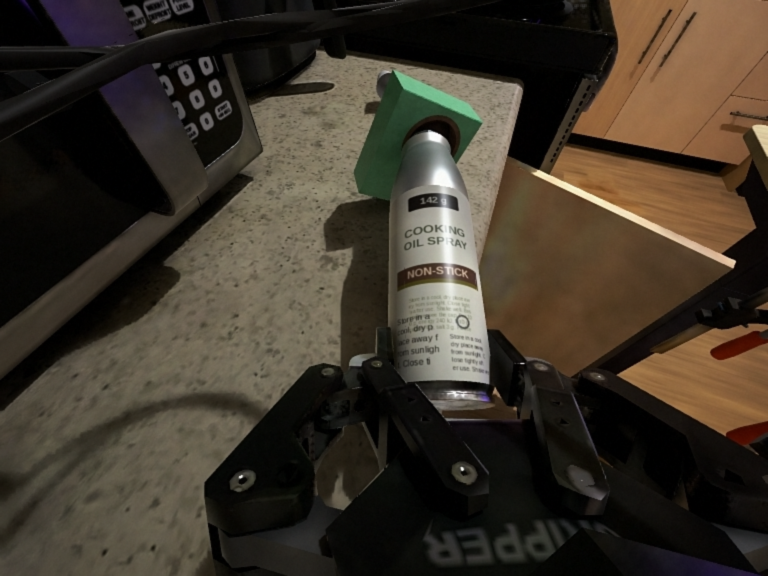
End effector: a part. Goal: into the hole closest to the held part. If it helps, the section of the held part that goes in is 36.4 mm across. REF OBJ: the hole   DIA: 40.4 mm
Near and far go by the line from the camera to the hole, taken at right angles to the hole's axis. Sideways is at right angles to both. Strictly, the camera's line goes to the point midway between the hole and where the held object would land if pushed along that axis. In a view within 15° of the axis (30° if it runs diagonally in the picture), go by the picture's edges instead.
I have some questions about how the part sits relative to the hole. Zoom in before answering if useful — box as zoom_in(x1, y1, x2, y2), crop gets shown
zoom_in(310, 50, 550, 290)
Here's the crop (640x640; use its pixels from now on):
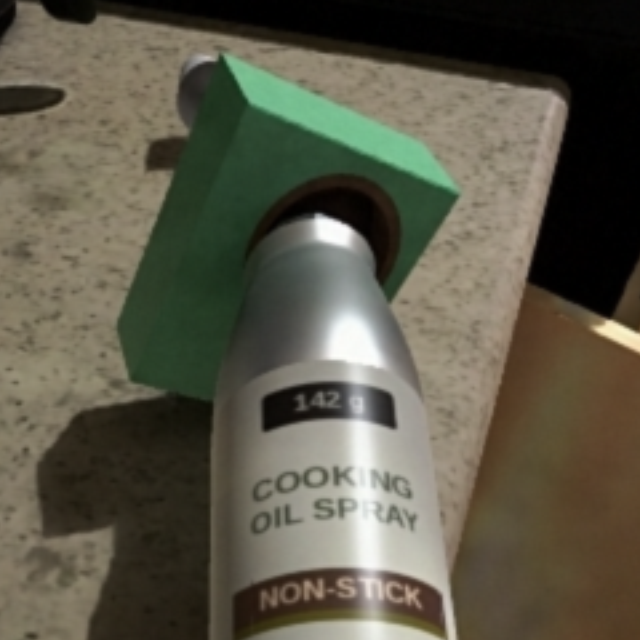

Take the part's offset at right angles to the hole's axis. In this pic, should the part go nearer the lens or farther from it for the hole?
Farther

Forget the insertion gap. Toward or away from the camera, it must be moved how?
Away from the camera

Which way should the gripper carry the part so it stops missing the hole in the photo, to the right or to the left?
It should carry it to the right.

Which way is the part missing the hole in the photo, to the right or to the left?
It's missing it to the left.

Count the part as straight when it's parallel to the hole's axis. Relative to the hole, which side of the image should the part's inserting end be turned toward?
Left

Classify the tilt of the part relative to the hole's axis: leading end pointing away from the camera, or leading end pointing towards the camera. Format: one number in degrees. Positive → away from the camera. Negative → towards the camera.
-1.5

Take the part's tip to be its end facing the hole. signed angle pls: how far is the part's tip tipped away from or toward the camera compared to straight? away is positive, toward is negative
-1.5°
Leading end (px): [306, 251]
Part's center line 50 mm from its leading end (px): [315, 386]
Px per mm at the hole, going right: 3.6
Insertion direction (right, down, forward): [-0.20, -0.80, 0.57]
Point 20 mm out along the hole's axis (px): [343, 296]
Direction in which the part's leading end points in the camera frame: [0.02, -0.90, 0.44]
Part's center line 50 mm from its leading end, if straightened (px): [362, 358]
